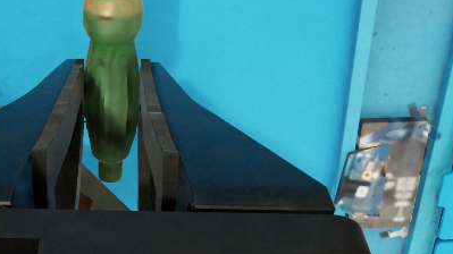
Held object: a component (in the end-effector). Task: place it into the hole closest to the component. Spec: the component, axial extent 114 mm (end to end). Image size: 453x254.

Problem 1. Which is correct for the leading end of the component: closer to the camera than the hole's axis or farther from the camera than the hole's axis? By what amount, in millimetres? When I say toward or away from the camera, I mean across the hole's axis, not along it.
farther, 1.4 mm

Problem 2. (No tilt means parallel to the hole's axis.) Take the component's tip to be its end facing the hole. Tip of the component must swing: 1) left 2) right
1

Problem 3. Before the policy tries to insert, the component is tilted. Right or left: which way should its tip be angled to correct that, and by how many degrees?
Left, 12.8 degrees

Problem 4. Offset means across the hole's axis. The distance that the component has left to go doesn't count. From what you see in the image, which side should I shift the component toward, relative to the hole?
The left

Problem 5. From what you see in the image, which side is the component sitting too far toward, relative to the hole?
The right

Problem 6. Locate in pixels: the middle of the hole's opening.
(66, 204)

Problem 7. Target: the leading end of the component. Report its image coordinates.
(110, 176)

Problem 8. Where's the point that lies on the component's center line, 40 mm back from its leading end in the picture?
(112, 43)

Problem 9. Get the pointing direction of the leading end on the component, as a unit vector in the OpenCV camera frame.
[-0.03, 0.92, 0.40]

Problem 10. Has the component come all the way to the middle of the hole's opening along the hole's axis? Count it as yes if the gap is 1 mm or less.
no

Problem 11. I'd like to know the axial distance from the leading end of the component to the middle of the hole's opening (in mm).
11.9 mm

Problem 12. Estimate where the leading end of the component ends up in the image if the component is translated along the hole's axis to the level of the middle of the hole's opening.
(100, 210)

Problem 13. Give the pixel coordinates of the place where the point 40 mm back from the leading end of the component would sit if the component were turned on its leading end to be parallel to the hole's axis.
(146, 48)
